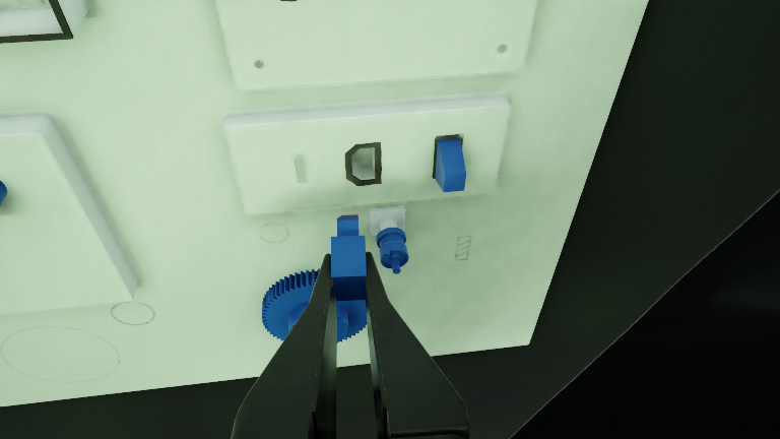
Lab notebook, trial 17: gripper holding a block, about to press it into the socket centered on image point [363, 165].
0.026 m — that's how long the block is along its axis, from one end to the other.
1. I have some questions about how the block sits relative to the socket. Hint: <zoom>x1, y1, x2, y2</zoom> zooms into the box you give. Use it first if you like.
<zoom>240, 120, 440, 320</zoom>
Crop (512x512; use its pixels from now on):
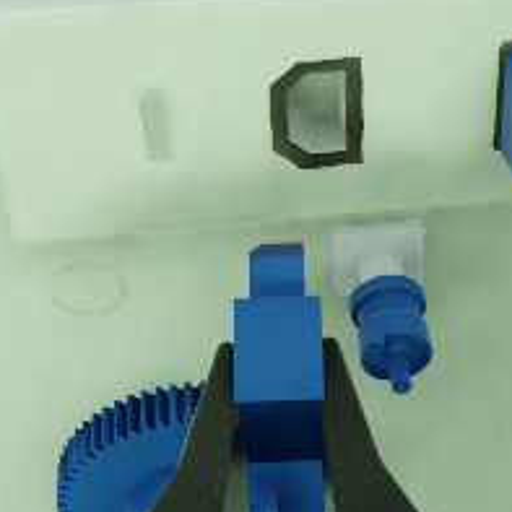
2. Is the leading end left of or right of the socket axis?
Left
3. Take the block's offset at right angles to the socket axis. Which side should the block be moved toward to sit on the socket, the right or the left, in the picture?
right
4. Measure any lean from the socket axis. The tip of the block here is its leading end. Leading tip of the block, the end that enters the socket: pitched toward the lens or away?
Toward the lens
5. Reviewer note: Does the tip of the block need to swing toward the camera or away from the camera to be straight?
The tip needs to swing 13° away from the camera.
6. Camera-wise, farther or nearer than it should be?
Nearer
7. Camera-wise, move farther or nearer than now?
Farther
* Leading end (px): (277, 272)
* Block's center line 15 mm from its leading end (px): (279, 361)
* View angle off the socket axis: 40 degrees
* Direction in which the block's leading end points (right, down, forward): [-0.06, -0.85, 0.52]
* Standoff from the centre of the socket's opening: 36 mm
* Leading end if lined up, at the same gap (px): (340, 268)
